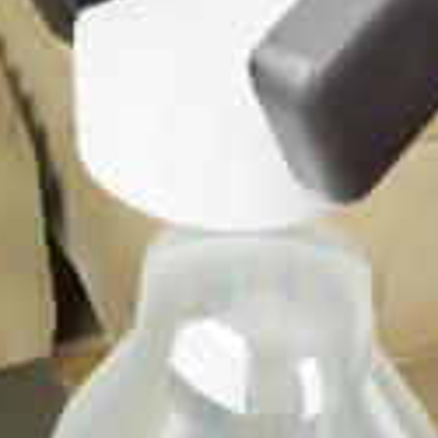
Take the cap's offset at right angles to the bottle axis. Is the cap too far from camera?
Yes
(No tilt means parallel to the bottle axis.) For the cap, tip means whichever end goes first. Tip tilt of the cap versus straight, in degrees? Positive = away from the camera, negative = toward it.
-2°
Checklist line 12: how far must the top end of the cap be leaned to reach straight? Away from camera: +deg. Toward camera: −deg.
-2°
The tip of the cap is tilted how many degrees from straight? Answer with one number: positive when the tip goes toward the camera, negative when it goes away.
+2°
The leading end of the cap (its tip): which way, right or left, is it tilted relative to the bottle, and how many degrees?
Left, 2°
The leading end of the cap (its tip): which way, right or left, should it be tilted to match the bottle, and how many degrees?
Right, 2°
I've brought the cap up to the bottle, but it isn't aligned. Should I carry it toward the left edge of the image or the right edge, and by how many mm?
The right edge, 4.2 mm
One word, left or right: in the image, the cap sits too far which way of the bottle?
left
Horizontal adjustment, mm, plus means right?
4.2 mm
